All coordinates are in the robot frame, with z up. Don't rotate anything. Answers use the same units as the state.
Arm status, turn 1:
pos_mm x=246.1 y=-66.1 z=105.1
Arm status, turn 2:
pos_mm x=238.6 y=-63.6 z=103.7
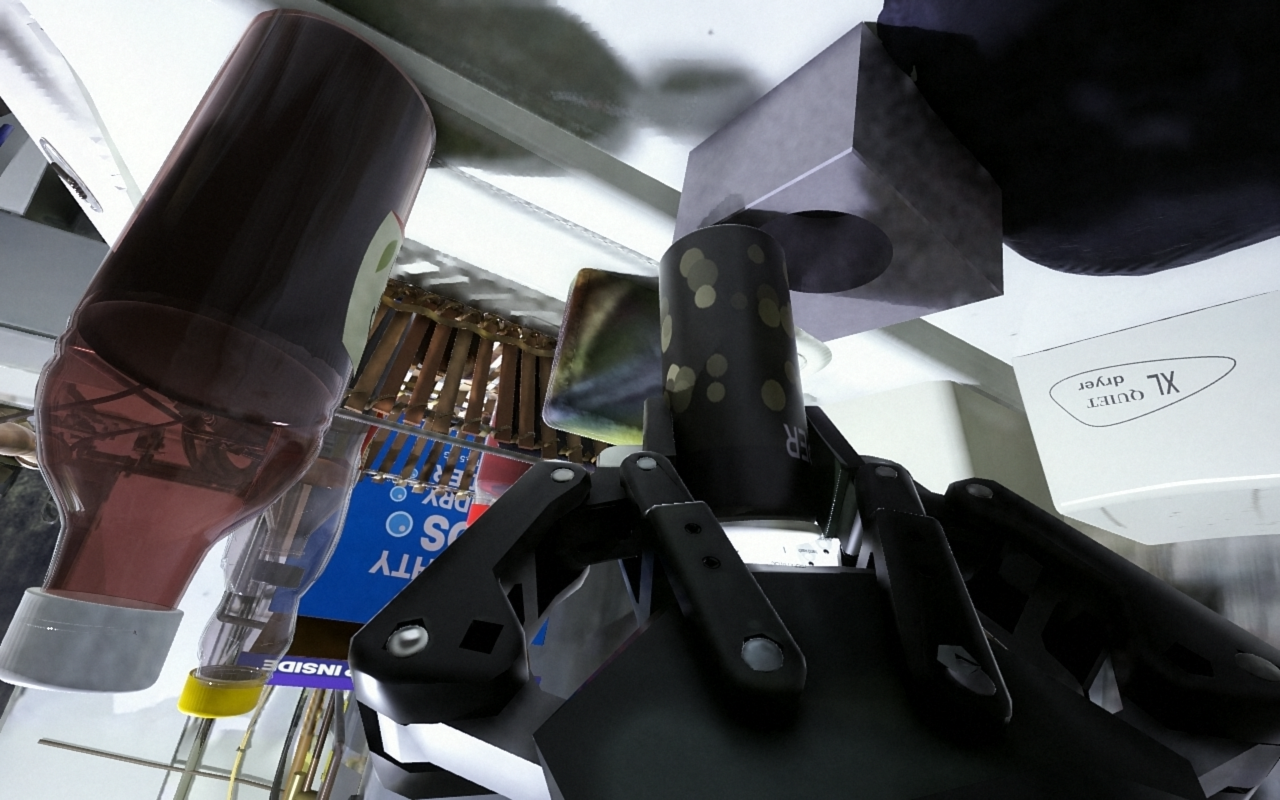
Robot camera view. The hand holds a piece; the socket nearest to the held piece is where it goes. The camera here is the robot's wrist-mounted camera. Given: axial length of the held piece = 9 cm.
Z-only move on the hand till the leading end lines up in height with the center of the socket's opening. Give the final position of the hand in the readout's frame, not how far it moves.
x=238.6 y=-63.6 z=98.0
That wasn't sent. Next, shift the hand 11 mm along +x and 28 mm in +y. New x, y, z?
x=249.6 y=-35.6 z=103.7
